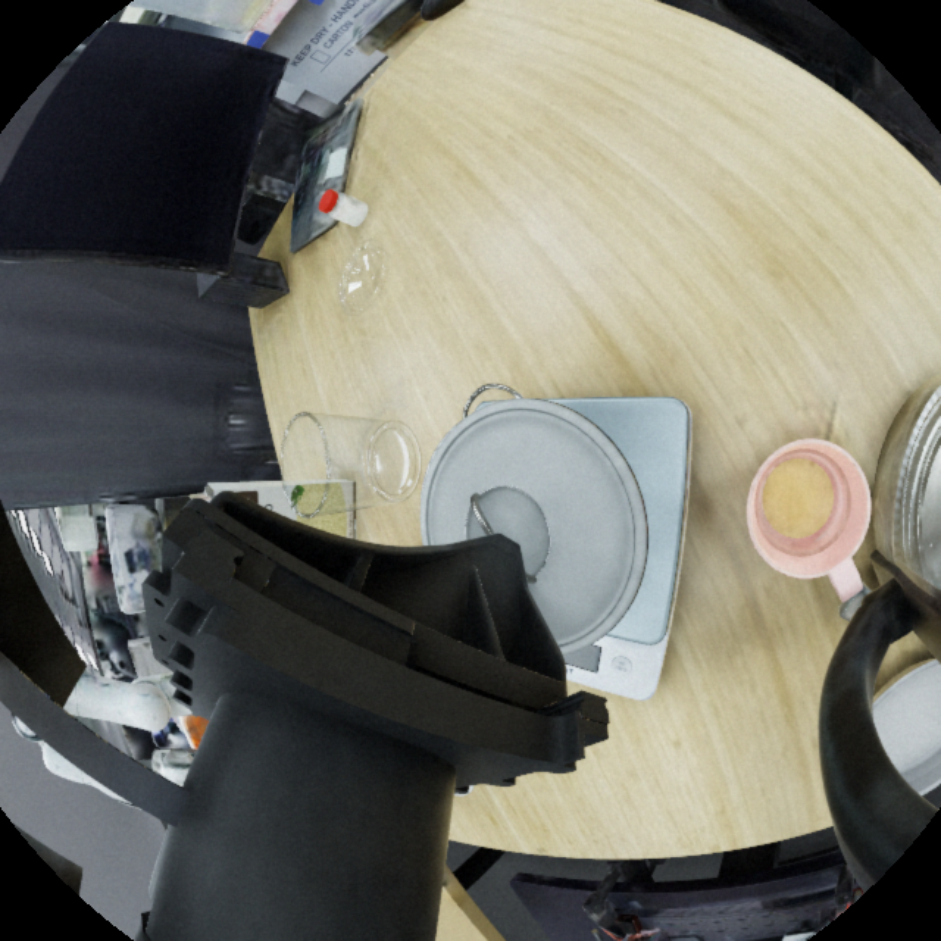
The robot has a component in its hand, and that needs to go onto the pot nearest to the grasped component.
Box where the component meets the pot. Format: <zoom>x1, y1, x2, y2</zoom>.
<zoom>310, 330, 770, 790</zoom>
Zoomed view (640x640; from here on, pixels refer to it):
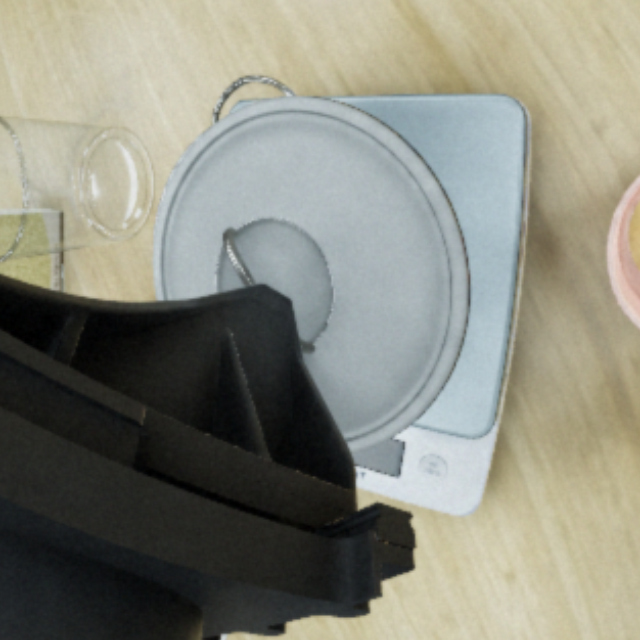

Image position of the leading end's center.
[290, 282]

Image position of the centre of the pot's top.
[266, 267]

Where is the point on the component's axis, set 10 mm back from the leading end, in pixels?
[273, 287]

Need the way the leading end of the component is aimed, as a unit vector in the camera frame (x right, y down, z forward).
[0.63, -0.04, 0.78]

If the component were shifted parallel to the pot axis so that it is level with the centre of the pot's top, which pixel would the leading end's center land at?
[314, 274]

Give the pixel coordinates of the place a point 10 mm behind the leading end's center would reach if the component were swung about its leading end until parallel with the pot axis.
[273, 287]

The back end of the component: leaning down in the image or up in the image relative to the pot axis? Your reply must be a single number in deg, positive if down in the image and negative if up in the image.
-1

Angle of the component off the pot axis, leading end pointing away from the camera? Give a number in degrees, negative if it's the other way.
-1

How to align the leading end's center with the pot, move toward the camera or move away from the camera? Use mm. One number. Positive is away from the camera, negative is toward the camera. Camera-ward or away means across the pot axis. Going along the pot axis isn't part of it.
19.1

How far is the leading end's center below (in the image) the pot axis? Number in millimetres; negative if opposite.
7.3

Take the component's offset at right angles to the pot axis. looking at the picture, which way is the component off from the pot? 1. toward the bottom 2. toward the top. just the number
1

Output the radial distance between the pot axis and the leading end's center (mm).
20.5 mm
